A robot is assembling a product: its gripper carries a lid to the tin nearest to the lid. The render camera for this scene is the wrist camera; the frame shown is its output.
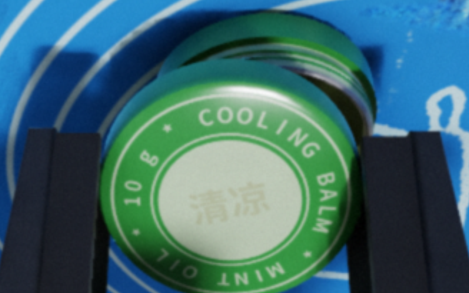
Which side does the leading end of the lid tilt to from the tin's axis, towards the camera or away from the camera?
Away
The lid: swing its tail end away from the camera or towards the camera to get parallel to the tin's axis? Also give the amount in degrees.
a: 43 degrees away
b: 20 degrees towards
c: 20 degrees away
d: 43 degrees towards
c
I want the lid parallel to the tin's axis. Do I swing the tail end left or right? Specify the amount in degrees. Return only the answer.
Left, 1 degree
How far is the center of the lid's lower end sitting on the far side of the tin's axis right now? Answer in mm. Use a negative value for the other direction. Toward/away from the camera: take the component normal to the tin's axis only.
-3.9
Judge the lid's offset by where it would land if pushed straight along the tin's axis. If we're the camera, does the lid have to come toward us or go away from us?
away from us
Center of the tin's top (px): (264, 143)
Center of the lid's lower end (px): (228, 175)
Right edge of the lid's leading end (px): (358, 170)
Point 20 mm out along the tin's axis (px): (269, 228)
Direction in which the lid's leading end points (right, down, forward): [0.08, -0.47, 0.88]
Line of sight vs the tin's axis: 49 degrees
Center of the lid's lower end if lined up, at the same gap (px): (266, 188)
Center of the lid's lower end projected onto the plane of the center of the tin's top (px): (227, 131)
